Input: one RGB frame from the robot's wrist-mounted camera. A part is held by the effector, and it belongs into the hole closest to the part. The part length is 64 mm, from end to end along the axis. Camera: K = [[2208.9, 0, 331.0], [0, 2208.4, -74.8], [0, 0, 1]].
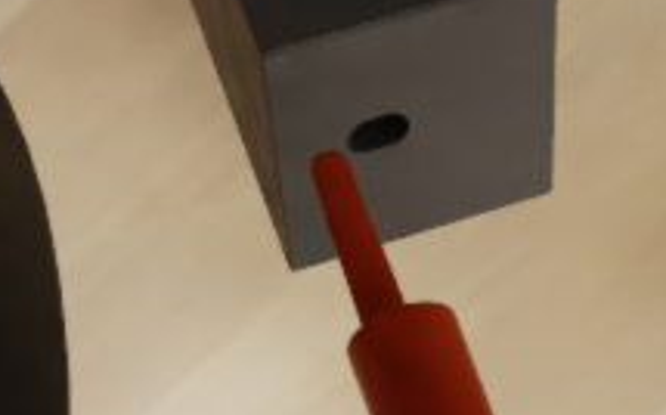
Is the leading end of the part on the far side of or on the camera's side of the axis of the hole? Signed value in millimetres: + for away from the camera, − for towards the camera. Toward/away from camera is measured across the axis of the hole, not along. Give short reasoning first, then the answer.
Leading end at x=325, y=156, hole at x=378, y=132
Gap along the axis ≈ 6.6 mm
Pushed straight in, it lands at x=303, y=101
Its miss has a component of 57.4 px towards the camera
Scale that way ≈ 6.18 px/mm
Offset = 57.4 / 6.18 = 9.3 mm
Answer: -9.3

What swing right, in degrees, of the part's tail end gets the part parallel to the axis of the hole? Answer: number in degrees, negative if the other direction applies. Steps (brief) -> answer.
Leading end at x=325, y=156
20 mm back along its center line: x=393, y=339
If it were straight, that would be at x=397, y=337
The difference has a component of 4.4 px left
At about 11.83 px/mm, that's 4.4 / 11.83 = 0.4 mm
Its tail end leans asin(0.4 / 20) = 1° that way, so its leading end points right
Answer: 1

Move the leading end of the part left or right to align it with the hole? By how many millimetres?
right, 5.4 mm
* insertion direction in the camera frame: [-0.31, -0.70, 0.64]
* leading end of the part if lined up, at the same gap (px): x=400, y=186
